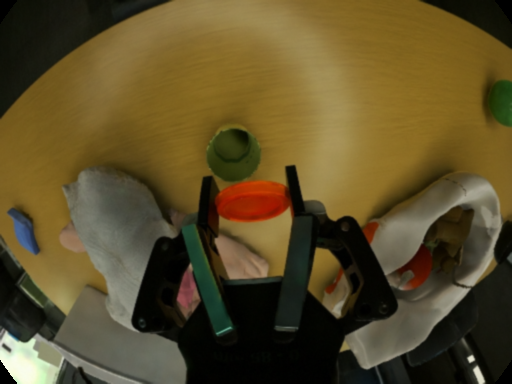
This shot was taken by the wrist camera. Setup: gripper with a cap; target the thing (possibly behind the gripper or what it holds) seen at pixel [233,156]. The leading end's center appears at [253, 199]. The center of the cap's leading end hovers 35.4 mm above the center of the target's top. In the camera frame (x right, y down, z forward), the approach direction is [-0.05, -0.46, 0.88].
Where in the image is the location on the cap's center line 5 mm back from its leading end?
[253, 206]
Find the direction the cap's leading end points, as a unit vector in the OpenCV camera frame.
[-0.10, -0.88, 0.46]
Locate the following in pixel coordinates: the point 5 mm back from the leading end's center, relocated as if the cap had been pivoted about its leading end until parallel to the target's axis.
[253, 203]
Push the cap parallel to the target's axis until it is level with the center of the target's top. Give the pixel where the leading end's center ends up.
[251, 178]
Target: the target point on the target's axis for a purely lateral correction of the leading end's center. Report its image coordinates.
[231, 173]
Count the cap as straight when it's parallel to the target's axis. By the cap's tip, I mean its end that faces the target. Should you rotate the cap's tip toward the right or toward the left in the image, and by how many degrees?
Toward the right, 4°
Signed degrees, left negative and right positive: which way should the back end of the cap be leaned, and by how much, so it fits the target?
-4°
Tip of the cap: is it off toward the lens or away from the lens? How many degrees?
Toward the lens, 35°
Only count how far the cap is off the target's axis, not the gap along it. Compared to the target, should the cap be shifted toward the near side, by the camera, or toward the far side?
Toward the near side, 19.3 mm.
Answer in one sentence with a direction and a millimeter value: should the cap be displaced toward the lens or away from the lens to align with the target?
It should be displaced 19.3 mm toward the lens.
